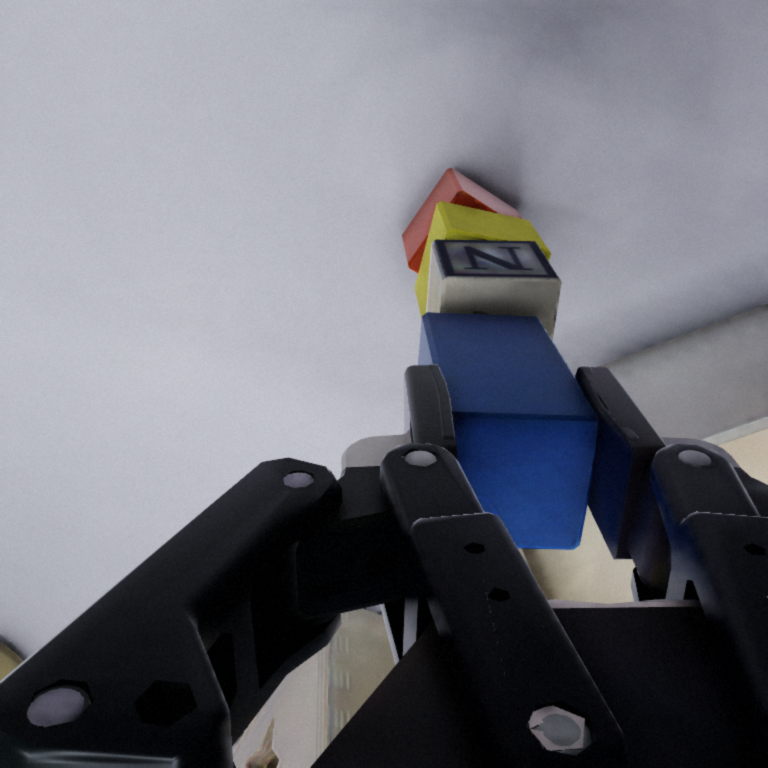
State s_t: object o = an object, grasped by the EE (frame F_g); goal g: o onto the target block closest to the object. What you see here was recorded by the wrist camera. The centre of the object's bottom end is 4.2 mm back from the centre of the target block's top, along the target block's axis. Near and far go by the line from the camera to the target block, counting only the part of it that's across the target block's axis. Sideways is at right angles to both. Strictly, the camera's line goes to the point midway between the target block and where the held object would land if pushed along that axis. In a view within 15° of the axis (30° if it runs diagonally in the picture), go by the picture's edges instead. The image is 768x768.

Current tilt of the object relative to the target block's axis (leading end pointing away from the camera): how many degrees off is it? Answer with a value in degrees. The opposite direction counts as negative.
5
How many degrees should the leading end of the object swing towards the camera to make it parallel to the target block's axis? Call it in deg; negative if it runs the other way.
5
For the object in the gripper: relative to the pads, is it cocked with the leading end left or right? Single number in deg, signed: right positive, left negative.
0
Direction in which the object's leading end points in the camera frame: [-0.03, -0.40, 0.92]
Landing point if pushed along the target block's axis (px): [472, 360]
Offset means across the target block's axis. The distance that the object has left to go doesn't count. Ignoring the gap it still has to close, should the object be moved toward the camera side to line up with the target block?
Yes
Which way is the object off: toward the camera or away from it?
Away from the camera, 5 mm.
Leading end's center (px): [475, 368]
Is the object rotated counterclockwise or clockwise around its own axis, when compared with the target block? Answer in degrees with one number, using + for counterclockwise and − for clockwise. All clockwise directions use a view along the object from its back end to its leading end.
-1
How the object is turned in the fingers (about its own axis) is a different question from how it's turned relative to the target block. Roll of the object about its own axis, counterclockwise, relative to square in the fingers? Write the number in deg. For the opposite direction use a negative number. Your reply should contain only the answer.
-2
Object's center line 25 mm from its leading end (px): [489, 410]
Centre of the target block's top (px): [497, 332]
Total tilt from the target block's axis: 5°
